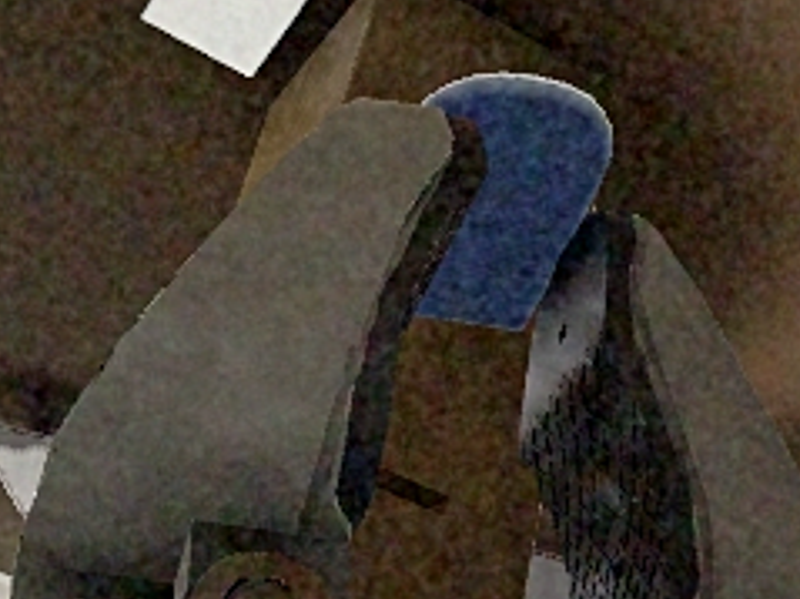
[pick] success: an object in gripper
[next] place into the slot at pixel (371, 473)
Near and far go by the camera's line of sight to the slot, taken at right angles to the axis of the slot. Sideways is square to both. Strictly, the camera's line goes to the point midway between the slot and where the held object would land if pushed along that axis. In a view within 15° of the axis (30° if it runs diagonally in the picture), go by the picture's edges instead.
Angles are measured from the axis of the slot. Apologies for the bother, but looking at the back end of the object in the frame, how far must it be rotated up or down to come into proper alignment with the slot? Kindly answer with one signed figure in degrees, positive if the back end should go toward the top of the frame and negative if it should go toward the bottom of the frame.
-14.1°

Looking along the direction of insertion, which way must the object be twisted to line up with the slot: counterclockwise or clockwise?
clockwise

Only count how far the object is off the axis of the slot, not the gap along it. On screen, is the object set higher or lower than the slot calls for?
higher

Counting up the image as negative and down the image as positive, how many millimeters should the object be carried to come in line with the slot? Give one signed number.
+10.6 mm

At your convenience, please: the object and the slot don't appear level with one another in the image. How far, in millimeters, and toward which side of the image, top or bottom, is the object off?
Toward the top, 10.6 mm

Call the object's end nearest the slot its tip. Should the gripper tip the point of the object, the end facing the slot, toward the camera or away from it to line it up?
Toward the camera

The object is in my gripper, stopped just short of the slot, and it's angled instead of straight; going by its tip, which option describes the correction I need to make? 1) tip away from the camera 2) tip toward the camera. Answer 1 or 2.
2

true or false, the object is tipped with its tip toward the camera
false
